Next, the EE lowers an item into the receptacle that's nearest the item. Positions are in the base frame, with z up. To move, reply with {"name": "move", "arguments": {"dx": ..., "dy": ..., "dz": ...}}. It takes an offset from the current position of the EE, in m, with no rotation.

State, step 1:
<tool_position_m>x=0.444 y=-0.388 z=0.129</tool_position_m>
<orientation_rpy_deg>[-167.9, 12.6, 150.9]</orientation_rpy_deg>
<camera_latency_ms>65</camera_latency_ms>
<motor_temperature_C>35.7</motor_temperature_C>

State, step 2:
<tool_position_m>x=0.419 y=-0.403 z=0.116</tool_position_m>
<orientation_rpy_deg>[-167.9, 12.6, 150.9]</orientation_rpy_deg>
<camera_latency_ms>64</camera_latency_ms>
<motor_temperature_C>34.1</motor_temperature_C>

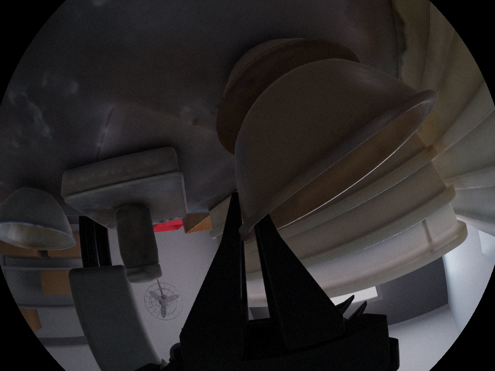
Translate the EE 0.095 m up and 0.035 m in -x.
{"name": "move", "arguments": {"dx": -0.035, "dy": 0.000, "dz": 0.095}}
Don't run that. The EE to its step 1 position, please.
{"name": "move", "arguments": {"dx": 0.025, "dy": 0.015, "dz": 0.013}}
